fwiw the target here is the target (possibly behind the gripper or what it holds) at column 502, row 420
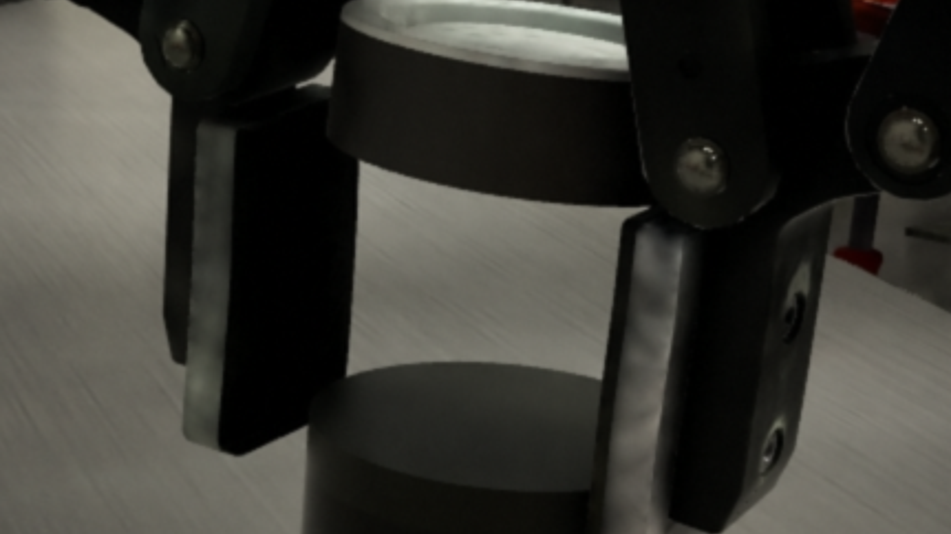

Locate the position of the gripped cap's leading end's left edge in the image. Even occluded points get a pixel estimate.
(326, 128)
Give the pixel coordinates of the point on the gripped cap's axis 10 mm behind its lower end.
(535, 58)
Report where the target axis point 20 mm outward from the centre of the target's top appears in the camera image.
(518, 234)
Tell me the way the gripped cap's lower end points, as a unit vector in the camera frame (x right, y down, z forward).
[-0.12, 0.95, 0.28]
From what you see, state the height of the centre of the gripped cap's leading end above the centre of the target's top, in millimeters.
27
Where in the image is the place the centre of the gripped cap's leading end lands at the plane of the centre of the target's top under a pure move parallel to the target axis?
(501, 406)
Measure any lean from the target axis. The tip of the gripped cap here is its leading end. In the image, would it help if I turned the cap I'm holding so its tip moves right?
Yes
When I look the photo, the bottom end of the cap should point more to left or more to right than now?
right
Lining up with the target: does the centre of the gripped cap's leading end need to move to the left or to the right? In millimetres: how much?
0 mm
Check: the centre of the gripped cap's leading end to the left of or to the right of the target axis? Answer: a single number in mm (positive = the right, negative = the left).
0
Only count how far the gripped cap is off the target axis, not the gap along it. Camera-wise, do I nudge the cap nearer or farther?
nearer
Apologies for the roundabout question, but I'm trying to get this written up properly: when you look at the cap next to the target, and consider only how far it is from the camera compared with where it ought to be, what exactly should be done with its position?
Move it closer to the camera
